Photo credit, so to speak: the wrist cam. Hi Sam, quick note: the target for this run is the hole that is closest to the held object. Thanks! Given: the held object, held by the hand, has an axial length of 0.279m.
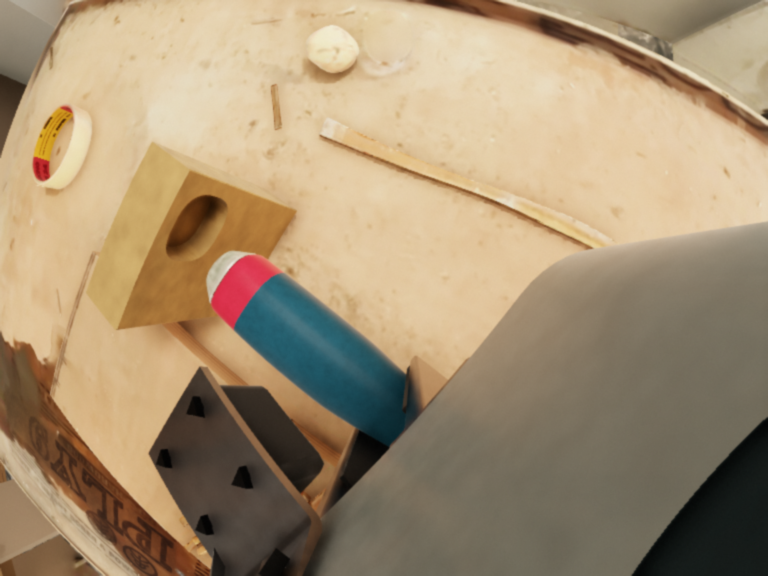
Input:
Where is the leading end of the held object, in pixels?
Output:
(219, 266)
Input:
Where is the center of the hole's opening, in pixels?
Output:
(197, 229)
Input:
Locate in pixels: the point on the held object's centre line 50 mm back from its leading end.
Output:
(305, 340)
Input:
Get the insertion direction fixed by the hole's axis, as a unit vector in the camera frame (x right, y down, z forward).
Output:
[-0.81, -0.57, 0.16]
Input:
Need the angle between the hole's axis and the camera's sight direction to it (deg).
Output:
53.6°
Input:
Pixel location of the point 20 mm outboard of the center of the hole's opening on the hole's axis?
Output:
(226, 252)
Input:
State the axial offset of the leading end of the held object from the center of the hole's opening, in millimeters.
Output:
20.6 mm
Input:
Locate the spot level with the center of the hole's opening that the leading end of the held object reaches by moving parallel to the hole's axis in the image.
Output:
(191, 241)
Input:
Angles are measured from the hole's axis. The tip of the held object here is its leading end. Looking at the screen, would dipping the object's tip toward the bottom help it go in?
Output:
Yes
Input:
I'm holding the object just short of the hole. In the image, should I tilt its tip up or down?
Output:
Down
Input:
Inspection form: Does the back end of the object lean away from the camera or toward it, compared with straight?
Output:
The back end leans 8.8° away from the camera.
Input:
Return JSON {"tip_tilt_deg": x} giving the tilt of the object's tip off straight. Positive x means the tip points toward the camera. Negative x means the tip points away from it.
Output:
{"tip_tilt_deg": 8.8}
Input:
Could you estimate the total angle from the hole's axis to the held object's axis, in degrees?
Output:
9.0°
